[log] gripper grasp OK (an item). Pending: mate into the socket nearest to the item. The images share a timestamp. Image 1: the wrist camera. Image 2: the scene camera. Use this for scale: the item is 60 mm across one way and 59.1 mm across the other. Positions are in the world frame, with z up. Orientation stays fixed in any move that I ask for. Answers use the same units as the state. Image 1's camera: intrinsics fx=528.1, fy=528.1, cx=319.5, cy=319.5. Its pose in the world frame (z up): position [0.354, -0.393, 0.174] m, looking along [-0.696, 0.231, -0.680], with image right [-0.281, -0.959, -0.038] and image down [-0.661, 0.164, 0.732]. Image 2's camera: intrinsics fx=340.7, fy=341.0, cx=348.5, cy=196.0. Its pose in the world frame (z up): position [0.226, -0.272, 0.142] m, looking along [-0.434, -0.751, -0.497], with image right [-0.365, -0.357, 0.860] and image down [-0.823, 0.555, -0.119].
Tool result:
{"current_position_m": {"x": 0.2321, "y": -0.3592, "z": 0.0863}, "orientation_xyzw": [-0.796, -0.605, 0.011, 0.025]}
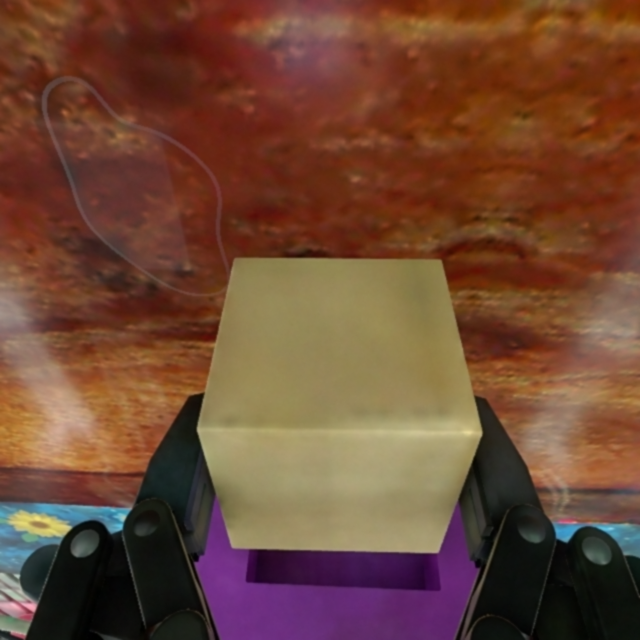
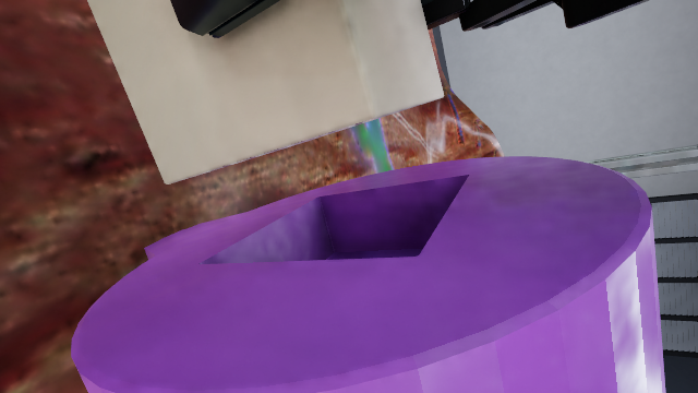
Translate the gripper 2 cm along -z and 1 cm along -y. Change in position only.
{"x": 0.0000, "y": -0.0100, "z": -0.0200}

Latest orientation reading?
[-0.796, -0.605, 0.011, 0.025]
